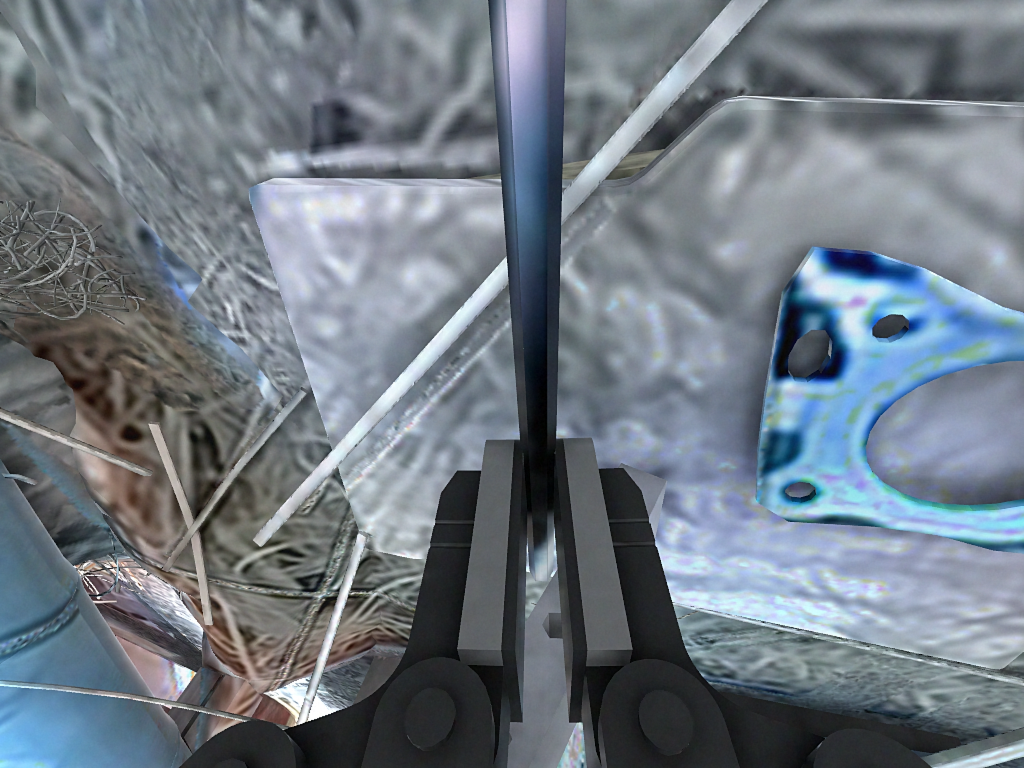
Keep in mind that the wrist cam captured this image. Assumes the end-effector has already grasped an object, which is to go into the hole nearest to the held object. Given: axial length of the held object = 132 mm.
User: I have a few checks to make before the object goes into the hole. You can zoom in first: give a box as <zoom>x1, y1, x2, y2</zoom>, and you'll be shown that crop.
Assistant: <zoom>440, 460, 640, 660</zoom>
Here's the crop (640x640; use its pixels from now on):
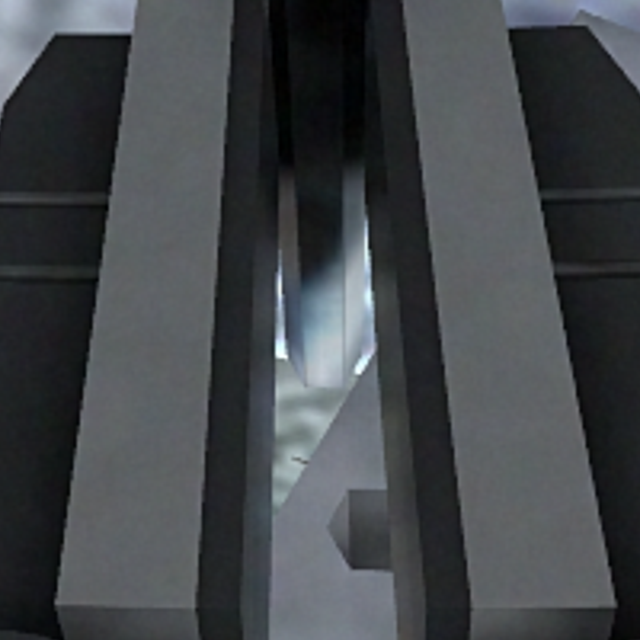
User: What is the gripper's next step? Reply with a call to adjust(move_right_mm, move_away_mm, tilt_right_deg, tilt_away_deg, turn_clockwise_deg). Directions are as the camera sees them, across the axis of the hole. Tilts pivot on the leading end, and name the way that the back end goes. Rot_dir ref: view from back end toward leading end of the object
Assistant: adjust(3.5, -7.3, -1, 10, 0)
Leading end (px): [324, 354]
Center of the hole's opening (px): [373, 529]
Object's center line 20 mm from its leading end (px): [321, 241]
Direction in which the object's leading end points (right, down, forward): [0.06, 0.69, 0.73]
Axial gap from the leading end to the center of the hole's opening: 12.9 mm
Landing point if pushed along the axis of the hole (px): [327, 440]
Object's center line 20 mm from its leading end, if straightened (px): [318, 197]
